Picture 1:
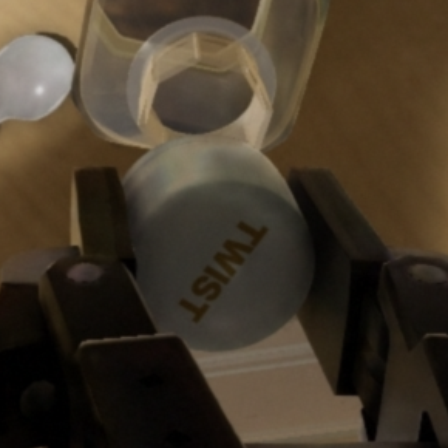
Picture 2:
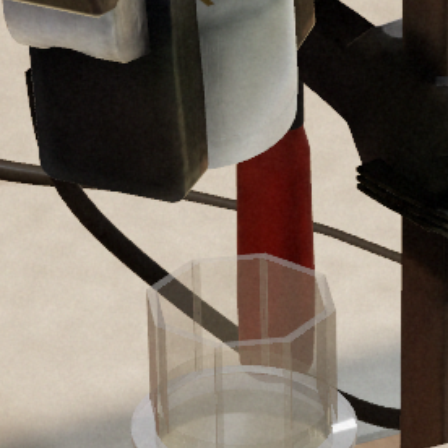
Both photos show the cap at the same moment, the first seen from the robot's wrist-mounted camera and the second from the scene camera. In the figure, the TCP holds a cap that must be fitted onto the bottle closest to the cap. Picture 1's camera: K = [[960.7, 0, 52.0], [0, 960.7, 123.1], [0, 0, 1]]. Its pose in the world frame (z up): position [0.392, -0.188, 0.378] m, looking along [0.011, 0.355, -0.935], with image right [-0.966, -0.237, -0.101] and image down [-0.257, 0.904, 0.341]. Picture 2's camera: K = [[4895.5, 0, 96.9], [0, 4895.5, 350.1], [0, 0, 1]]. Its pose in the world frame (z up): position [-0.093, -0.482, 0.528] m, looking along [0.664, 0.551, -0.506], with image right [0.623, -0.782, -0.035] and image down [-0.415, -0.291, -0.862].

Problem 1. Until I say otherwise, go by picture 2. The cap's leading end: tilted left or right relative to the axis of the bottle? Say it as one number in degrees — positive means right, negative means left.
-2
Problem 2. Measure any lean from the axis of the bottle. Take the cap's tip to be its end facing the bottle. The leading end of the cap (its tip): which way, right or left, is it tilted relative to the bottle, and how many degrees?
Left, 2°
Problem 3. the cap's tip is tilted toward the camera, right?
no
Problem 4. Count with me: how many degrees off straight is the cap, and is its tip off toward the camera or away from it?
7 degrees, away from the camera.
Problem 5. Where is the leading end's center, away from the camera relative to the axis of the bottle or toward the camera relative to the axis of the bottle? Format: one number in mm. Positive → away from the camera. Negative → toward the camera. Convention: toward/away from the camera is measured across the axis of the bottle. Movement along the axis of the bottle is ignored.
5
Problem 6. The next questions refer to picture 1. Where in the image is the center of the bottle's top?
[204, 119]
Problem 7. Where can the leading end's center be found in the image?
[199, 219]
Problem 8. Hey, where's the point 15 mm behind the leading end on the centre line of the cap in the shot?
[212, 253]
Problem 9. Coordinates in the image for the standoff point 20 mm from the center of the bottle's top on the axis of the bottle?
[209, 156]
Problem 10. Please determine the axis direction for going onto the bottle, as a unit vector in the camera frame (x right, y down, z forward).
[0.10, -0.34, 0.93]
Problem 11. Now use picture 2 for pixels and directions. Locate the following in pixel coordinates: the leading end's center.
[181, 102]
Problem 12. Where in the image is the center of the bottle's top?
[240, 299]
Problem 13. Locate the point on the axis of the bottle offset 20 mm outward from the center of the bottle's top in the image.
[237, 170]
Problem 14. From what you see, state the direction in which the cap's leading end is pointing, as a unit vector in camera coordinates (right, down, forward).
[0.01, 0.79, 0.61]
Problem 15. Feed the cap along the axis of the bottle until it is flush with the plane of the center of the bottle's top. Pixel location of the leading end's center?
[186, 281]
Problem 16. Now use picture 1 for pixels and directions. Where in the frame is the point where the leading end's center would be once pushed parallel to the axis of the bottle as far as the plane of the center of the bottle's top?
[193, 160]
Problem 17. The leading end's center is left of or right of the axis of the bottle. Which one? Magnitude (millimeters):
left, 3 mm
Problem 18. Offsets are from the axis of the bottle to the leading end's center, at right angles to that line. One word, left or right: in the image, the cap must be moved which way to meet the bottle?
right
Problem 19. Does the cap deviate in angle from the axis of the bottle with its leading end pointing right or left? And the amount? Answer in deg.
left, 6°
